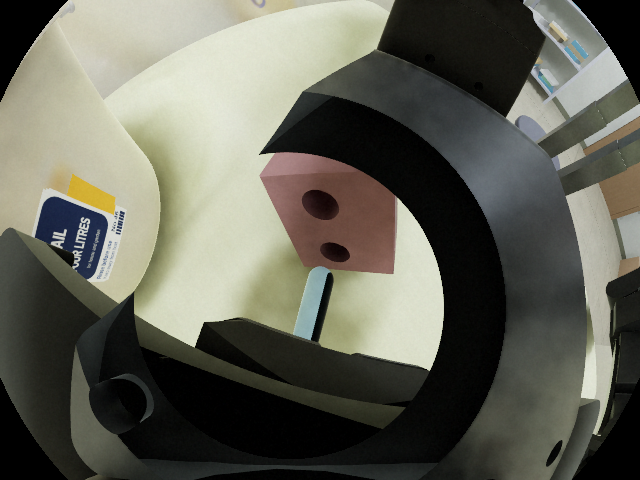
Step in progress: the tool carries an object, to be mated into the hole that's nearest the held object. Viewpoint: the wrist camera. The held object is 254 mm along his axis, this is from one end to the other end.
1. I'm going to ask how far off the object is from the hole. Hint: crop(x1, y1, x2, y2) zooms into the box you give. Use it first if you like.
crop(240, 230, 370, 360)
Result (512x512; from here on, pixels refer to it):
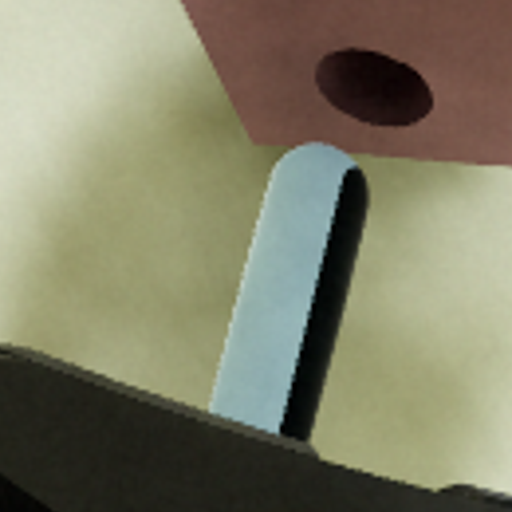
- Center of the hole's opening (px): (373, 90)
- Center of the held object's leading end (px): (328, 156)
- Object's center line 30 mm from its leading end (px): (274, 349)
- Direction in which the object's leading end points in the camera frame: [0.22, -0.68, 0.69]
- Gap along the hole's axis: 7.6 mm
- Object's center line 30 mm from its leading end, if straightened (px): (268, 361)
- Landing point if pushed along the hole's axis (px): (341, 111)

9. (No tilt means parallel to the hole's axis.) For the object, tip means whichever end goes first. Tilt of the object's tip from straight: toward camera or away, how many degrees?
Away, 8.7°

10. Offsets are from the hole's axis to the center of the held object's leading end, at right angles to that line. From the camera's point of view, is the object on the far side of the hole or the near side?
The far side

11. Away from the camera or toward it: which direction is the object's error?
Away from the camera.
